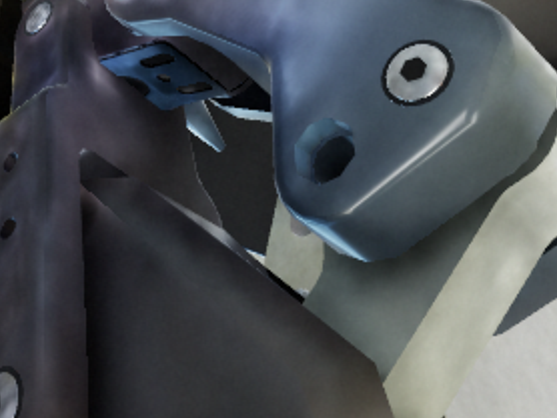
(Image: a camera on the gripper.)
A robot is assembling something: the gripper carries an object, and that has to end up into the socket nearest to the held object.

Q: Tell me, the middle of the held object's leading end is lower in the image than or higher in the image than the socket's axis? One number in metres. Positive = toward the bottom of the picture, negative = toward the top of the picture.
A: -0.001
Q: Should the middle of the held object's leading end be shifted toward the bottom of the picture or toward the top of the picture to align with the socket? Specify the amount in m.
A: down, 0.001 m
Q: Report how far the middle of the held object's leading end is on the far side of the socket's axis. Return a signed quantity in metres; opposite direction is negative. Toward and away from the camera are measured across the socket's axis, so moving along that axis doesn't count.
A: 0.006
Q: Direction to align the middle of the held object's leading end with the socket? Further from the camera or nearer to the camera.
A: nearer
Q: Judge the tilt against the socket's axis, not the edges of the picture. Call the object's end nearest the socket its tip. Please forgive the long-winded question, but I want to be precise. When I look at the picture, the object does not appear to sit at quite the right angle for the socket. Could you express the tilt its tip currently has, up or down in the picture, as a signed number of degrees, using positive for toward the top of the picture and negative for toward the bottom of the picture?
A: -19.7°
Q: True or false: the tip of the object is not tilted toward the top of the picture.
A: True
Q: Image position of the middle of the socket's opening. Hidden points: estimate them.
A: (312, 202)
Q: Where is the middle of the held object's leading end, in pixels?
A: (222, 148)
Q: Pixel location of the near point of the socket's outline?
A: (328, 211)
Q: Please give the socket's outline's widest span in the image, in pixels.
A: 74 px
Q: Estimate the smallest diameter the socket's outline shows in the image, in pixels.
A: 35 px
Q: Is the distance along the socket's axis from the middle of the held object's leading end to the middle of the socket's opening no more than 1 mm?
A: no
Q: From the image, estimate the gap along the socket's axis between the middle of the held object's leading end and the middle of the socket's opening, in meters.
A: 0.020 m
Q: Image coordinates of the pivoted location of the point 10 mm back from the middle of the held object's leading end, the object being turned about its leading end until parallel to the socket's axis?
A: (182, 126)
